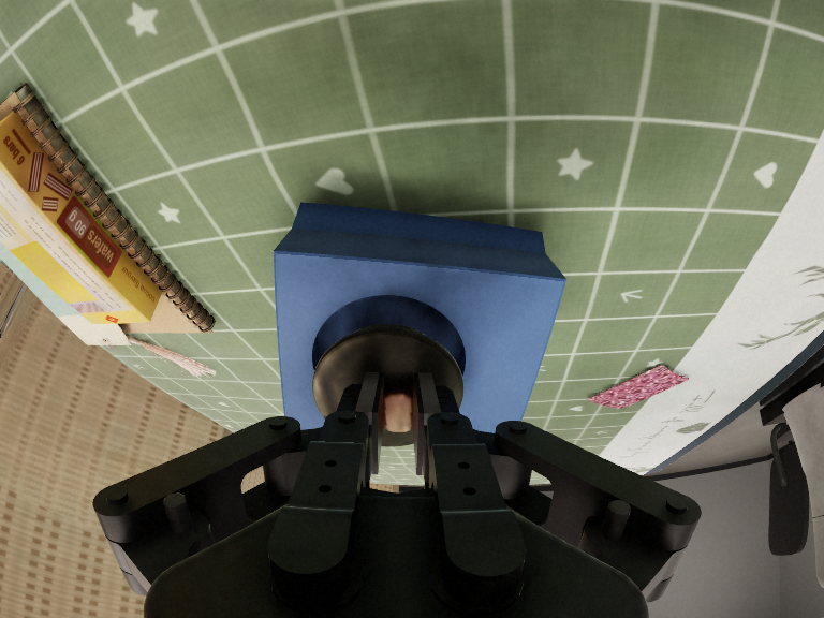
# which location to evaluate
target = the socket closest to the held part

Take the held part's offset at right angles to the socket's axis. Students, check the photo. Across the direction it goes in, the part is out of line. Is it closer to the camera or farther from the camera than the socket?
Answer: Farther
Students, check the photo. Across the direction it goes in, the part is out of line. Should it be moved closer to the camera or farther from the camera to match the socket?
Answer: Closer
